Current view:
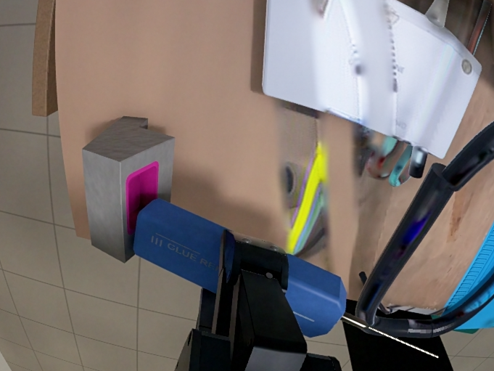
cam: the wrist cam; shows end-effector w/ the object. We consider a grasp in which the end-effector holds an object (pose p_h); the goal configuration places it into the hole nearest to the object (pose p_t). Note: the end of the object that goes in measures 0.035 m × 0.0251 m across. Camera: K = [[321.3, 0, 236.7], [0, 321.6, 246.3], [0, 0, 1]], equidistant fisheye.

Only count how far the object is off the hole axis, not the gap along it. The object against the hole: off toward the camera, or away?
away
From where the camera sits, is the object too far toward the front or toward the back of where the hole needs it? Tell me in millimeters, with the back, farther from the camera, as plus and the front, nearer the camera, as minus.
+8 mm
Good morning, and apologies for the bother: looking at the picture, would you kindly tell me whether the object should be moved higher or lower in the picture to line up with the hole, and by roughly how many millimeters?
Higher, by 16 mm
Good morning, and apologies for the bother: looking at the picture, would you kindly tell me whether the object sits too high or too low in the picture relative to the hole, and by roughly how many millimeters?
Too low, by 16 mm
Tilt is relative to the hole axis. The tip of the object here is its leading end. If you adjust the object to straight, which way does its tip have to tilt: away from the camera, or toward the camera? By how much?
Away from the camera, 10.6 degrees
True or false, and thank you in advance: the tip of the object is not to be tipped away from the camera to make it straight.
False
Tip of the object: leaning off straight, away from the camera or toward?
Toward
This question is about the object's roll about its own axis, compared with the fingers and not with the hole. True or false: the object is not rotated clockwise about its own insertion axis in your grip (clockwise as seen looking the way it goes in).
True
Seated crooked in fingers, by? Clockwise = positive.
-5.1°
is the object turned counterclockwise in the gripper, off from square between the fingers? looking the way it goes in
yes
